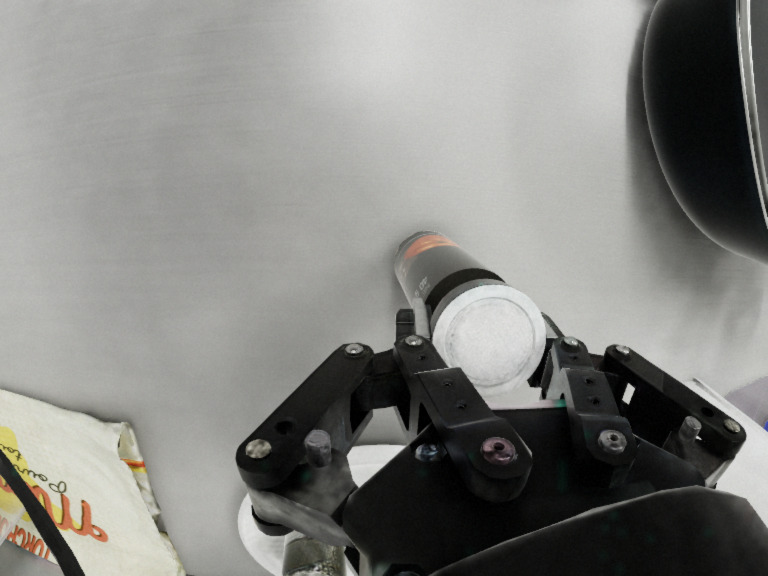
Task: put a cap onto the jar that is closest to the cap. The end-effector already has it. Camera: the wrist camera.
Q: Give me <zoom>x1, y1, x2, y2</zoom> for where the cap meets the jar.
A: <zoom>370, 230, 600, 460</zoom>
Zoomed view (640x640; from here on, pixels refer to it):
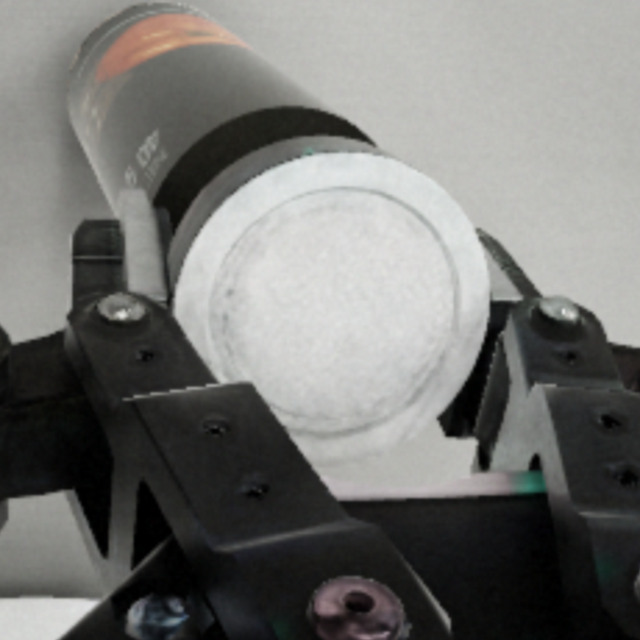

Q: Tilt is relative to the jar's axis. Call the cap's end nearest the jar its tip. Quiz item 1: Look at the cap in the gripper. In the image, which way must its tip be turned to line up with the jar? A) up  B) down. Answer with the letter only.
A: A

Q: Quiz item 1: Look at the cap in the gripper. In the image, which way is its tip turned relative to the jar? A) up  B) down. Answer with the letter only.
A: B

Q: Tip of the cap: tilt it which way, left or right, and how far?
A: 7° to the left

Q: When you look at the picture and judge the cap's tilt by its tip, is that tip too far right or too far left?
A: The tip is too far right.

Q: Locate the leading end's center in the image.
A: [314, 287]

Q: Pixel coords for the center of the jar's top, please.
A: [277, 239]

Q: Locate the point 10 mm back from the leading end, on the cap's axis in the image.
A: [331, 310]

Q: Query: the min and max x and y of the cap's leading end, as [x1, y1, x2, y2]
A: [163, 136, 456, 428]

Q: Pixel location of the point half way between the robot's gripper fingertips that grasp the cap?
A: [273, 244]

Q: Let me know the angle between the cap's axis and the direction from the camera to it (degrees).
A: 21

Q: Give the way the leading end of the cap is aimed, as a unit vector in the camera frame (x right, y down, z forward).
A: [0.02, -0.17, 0.98]

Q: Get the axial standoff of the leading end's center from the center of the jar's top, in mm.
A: 18

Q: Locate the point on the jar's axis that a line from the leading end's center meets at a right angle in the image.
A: [317, 289]

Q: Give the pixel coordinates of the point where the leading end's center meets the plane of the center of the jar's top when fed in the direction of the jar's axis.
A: [274, 237]
